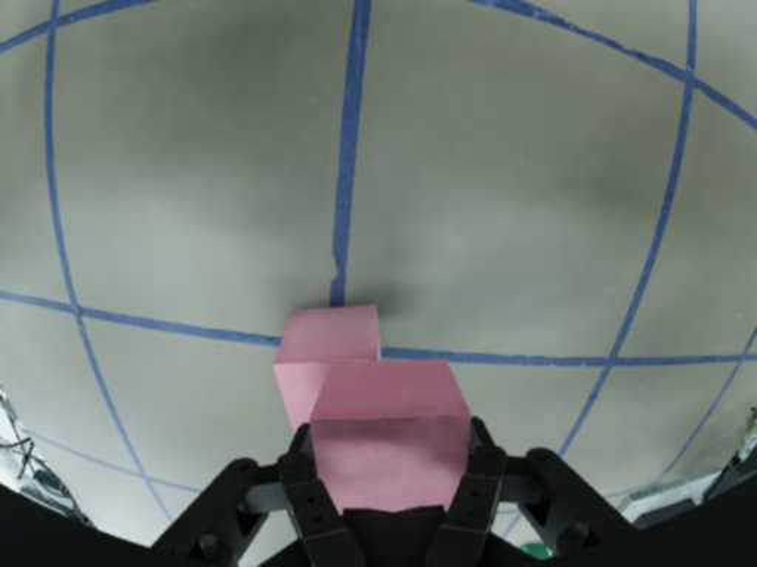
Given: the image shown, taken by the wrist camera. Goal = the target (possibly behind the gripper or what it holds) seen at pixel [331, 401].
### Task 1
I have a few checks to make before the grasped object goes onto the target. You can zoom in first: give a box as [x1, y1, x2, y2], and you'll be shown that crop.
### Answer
[170, 187, 550, 567]
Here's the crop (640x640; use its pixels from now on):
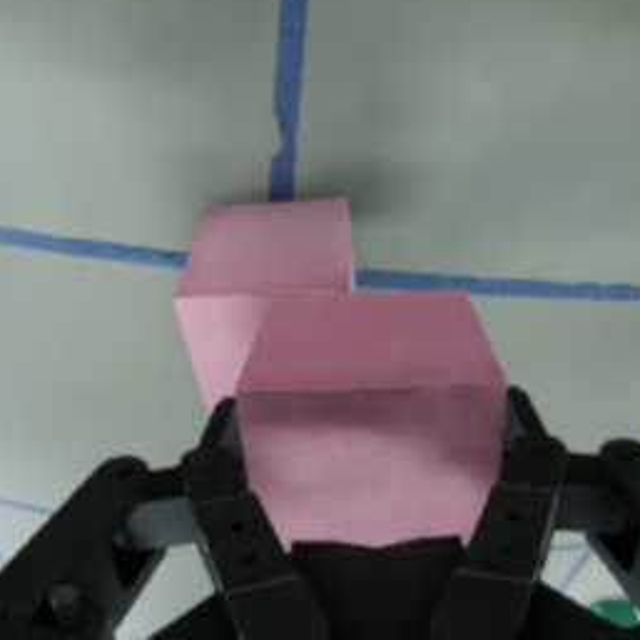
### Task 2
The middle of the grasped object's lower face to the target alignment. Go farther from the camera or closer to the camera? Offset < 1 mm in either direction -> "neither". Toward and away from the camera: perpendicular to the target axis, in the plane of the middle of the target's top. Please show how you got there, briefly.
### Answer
Leading end at [370, 376], target at [271, 361]
Gap along the axis ≈ 17.2 mm
Pushed straight on, it lands at [368, 340]
Its miss has a component of 25.8 px closer to the camera
Scale that way ≈ 2.13 px/mm
Offset = 25.8 / 2.13 = 12.1 mm
Answer: Farther
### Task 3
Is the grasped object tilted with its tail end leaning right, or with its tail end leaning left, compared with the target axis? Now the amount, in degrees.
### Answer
2° left
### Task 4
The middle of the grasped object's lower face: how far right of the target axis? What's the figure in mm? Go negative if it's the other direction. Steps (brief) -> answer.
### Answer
Leading end at [370, 376], target at [271, 361]
Gap along the axis ≈ 17.2 mm
Pushed straight on, it lands at [368, 340]
Its miss has a component of 96.1 px right
Scale that way ≈ 2.95 px/mm
Offset = 96.1 / 2.95 = 32.6 mm
Answer: 32.6
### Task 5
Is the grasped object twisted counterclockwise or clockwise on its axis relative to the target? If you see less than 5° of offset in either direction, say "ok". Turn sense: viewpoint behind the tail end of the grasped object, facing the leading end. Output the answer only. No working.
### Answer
ok
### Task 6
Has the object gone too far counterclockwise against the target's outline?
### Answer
No
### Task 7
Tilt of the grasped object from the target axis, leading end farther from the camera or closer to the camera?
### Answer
Farther
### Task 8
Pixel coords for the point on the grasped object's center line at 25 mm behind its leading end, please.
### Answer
[371, 418]
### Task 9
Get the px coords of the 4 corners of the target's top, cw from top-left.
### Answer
[170, 297], [349, 288], [362, 413], [209, 418]
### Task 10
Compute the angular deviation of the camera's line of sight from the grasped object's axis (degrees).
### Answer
29
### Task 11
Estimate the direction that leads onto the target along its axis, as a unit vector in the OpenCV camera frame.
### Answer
[-0.01, -0.42, 0.91]
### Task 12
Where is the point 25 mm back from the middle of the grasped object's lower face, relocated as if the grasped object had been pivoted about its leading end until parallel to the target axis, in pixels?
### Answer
[373, 436]
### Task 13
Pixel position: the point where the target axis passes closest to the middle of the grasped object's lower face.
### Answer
[266, 396]
